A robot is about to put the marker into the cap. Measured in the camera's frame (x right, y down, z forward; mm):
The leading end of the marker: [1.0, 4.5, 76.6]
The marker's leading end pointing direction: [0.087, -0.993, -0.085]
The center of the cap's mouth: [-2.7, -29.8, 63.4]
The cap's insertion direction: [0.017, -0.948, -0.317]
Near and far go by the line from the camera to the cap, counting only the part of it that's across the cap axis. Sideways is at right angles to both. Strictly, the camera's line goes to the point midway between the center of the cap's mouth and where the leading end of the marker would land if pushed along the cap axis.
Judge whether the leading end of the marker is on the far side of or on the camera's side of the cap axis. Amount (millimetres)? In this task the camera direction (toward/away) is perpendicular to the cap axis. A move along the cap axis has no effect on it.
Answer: 1.7 mm to the far side
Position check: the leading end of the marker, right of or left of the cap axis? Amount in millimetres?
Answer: 4.3 mm right
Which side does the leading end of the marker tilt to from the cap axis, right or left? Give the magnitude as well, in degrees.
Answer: 4 deg right
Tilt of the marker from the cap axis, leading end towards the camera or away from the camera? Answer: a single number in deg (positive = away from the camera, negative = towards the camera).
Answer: 14
